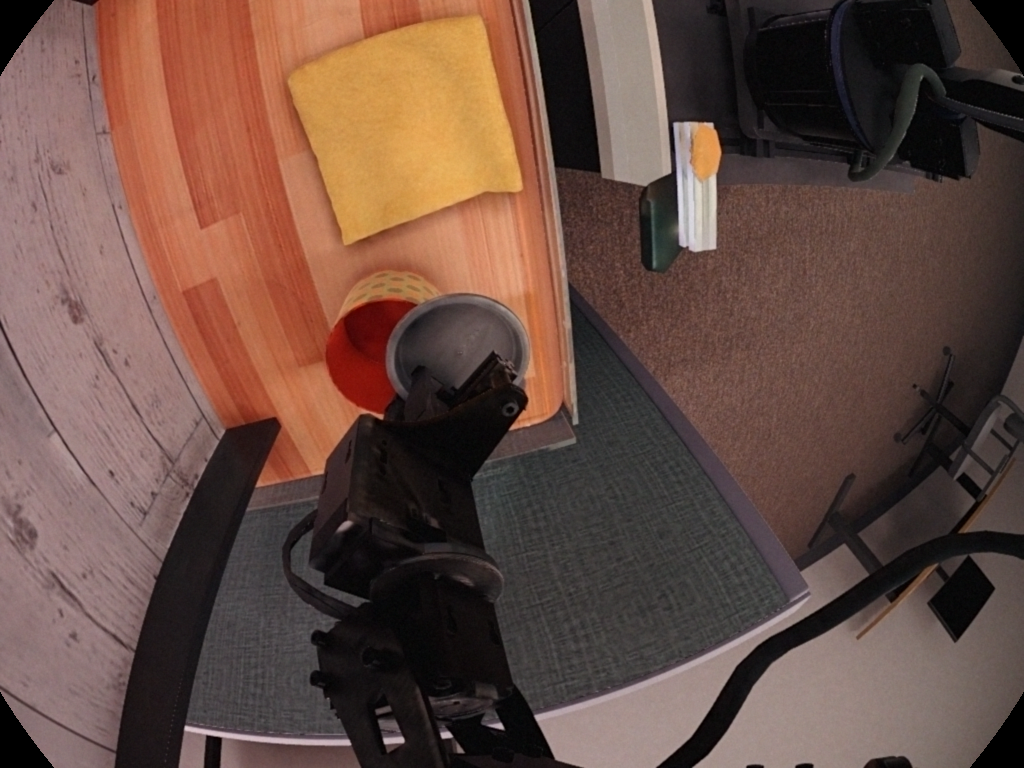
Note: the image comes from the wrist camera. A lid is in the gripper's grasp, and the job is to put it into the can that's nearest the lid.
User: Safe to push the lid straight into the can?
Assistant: Not yet. Tilt the lid's tail end 5° nearer to the camera, pivoting on its leading end. Shift the lid 32 mm to the left and 5 mm further from the camera. Then slide it straight in.
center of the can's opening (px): [390, 361]
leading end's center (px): [457, 354]
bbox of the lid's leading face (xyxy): [398, 299, 516, 400]
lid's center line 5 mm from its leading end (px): [458, 359]
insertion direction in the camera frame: [-0.21, -0.51, 0.83]
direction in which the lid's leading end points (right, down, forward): [-0.21, -0.59, 0.78]
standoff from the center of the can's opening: 6 mm
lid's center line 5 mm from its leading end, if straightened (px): [458, 359]
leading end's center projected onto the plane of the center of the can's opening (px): [456, 348]
